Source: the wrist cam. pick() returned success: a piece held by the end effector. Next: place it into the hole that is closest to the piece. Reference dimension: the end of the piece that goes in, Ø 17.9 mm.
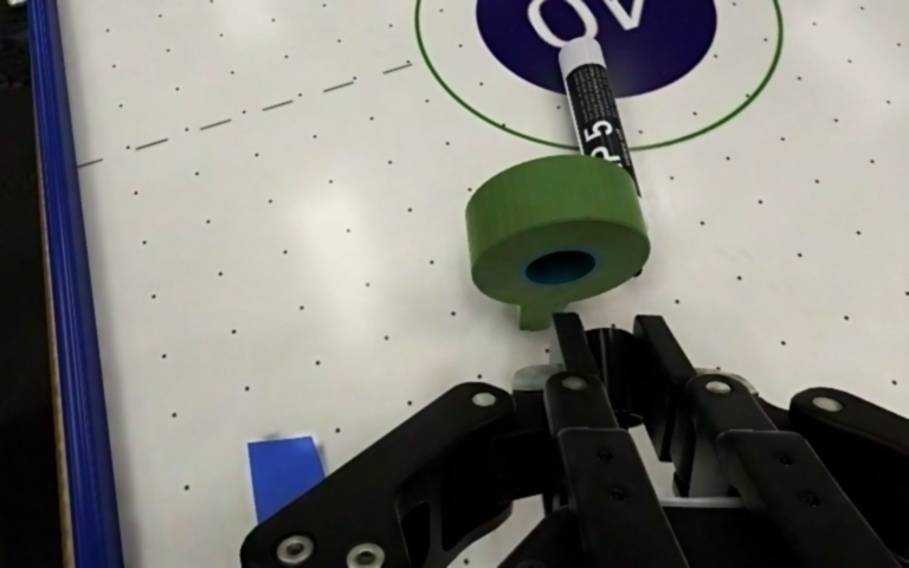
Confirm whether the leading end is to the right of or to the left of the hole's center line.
right
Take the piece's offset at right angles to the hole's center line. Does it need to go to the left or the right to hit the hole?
left
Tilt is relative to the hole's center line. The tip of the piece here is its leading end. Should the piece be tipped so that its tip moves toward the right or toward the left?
Its tip should move toward the left.
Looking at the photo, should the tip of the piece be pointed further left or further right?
It should be pointed further left.
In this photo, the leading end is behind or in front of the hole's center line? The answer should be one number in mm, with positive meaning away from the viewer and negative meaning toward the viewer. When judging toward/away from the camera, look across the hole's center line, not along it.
2.6
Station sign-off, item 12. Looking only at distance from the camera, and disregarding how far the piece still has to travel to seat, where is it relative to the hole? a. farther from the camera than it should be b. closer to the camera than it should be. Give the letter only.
a
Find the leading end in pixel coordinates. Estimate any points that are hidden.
[603, 338]
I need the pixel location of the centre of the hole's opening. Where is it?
[560, 268]
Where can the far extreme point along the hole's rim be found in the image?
[563, 283]
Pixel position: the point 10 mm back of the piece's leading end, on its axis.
[606, 373]
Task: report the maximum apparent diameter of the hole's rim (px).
71
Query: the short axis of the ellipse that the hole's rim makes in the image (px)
32
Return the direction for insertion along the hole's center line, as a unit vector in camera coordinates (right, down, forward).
[-0.08, -0.89, 0.46]
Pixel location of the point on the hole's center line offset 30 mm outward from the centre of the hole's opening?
[578, 367]
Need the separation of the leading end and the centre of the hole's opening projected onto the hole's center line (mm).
22.3
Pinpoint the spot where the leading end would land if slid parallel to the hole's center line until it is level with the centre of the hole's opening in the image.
[589, 266]
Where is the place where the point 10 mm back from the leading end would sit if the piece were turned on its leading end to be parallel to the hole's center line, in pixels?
[611, 373]
